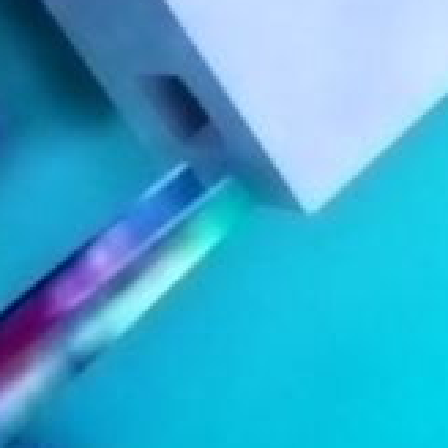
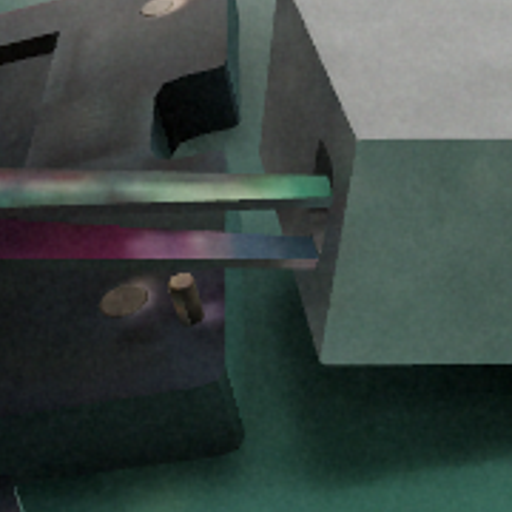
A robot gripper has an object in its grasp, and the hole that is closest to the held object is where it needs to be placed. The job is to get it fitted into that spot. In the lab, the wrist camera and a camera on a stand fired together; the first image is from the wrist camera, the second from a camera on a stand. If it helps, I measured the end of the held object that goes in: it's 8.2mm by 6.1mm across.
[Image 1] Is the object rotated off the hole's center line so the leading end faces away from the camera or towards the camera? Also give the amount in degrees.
away, 0.9°
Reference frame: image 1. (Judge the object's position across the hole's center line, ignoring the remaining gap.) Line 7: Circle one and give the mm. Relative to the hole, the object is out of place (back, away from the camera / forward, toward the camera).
Back, away from the camera, 1.5 mm
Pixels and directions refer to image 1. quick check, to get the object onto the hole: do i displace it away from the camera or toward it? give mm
toward the camera, 1.5 mm
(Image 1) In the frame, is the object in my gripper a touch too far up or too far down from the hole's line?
down
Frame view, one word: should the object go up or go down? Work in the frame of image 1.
up
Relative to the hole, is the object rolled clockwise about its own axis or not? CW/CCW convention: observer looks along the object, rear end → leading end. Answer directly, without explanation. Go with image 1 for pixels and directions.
yes
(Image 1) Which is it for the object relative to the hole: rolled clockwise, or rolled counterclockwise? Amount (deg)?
clockwise, 6.4°
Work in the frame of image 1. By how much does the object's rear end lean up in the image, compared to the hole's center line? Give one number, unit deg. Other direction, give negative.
-0.6
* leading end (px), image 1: [217, 183]
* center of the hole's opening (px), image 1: [180, 111]
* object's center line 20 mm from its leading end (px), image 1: [39, 345]
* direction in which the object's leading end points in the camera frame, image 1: [0.73, -0.67, 0.11]
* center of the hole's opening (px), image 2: [320, 195]
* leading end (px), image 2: [322, 222]
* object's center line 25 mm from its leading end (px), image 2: [48, 220]
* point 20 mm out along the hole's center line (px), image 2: [112, 196]
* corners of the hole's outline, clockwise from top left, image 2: [319, 131], [334, 169], [320, 259], [307, 218]
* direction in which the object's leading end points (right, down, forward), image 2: [1.00, 0.00, 0.03]
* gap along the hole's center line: 1.1 mm
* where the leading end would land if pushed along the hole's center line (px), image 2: [334, 222]
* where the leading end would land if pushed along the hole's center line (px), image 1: [227, 174]
